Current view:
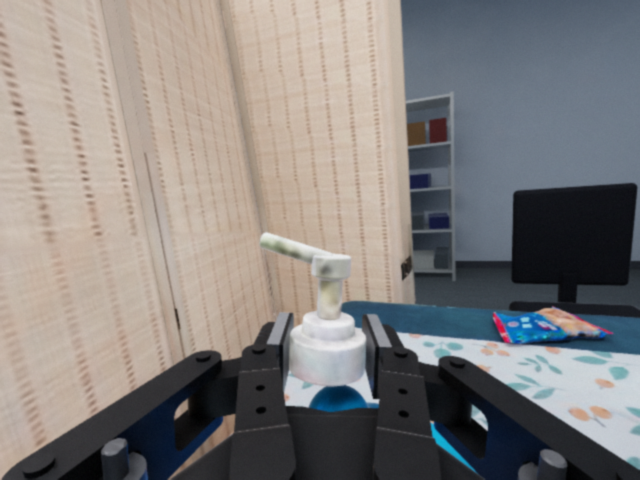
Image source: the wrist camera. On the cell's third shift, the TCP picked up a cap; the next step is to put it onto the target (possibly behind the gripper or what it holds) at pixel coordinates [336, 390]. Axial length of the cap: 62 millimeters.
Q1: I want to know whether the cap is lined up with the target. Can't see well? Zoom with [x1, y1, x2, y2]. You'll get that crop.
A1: [240, 240, 420, 420]
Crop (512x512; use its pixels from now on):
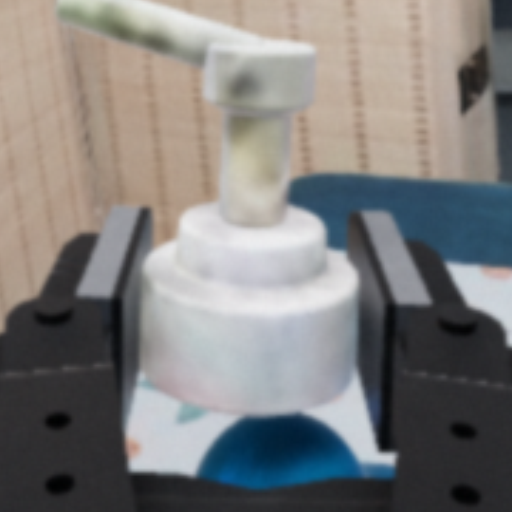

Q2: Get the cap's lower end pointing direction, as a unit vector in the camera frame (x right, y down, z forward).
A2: [-0.05, 1.00, 0.06]

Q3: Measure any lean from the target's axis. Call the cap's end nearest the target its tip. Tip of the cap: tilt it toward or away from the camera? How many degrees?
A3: Away, 7°

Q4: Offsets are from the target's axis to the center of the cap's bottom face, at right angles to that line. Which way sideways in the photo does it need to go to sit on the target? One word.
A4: right

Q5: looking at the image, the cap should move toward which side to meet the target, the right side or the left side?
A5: the right side

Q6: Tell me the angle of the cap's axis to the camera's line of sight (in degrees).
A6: 65

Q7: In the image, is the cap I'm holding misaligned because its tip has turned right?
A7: No

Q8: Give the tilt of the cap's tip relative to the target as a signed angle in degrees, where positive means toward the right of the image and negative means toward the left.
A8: -8°

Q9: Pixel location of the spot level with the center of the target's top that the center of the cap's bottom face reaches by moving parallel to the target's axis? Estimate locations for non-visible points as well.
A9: (250, 408)

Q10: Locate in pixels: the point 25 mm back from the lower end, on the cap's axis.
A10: (253, 214)

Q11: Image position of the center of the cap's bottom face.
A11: (246, 362)

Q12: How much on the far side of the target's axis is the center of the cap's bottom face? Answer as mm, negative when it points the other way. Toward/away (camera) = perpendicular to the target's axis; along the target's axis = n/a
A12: 5.8

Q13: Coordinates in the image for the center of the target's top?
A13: (274, 428)
